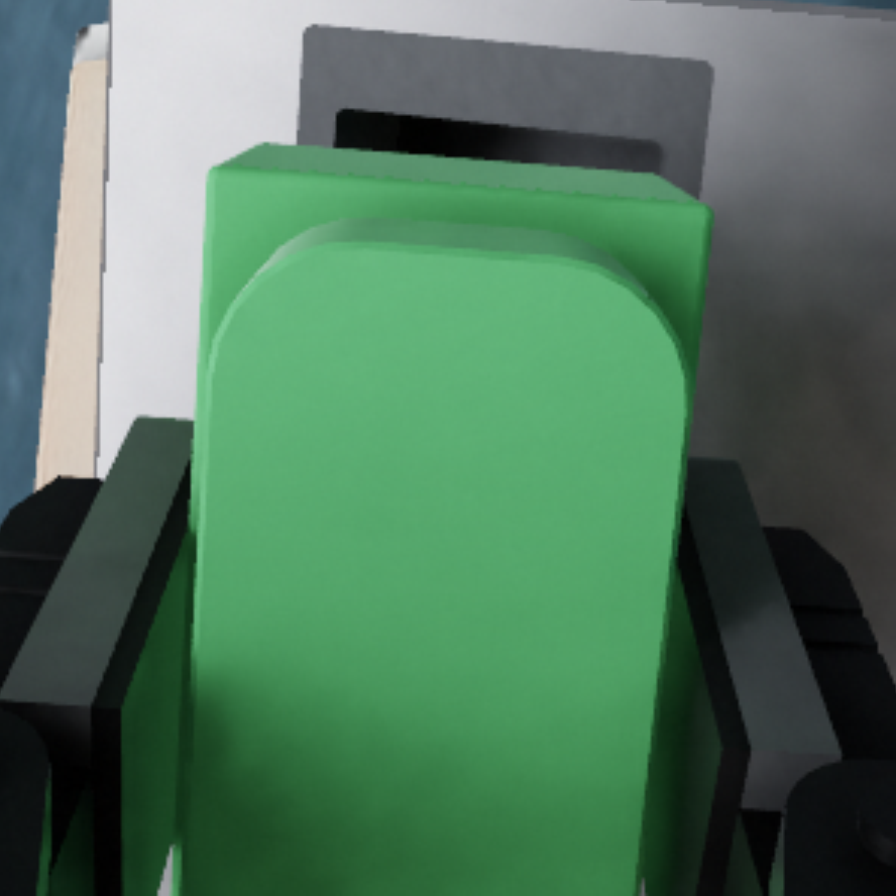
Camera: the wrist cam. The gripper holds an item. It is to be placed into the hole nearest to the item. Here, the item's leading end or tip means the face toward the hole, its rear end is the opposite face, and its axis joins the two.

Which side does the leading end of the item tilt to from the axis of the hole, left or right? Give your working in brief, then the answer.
Leading end at [428, 552]
30 mm back along its center line: [423, 715]
If it were straight, that would be at [289, 710]
The difference has a component of 128.4 px right
At about 15.49 px/mm, that's 128.4 / 15.49 = 8.3 mm
Its rear end leans asin(8.3 / 30) = 16° that way, so its leading end points left
Answer: left
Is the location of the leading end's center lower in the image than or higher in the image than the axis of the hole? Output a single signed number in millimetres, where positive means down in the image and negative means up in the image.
0.4
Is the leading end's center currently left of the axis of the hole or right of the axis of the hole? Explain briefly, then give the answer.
Leading end at [428, 552], hole at [468, 443]
Gap along the axis ≈ 31.5 mm
Pushed straight in, it lands at [518, 450]
Its miss has a component of 49.9 px right
Scale that way ≈ 9.62 px/mm
Offset = 49.9 / 9.62 = 5.2 mm
Answer: right
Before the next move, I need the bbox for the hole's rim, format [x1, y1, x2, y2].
[298, 107, 663, 767]
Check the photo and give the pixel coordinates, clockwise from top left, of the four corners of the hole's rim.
[336, 107], [663, 141], [596, 767], [298, 707]
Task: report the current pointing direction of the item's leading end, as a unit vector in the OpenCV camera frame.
[-0.03, -0.18, 0.98]
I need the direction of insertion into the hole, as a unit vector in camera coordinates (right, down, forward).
[0.25, -0.18, 0.95]
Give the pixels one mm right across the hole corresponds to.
9.5
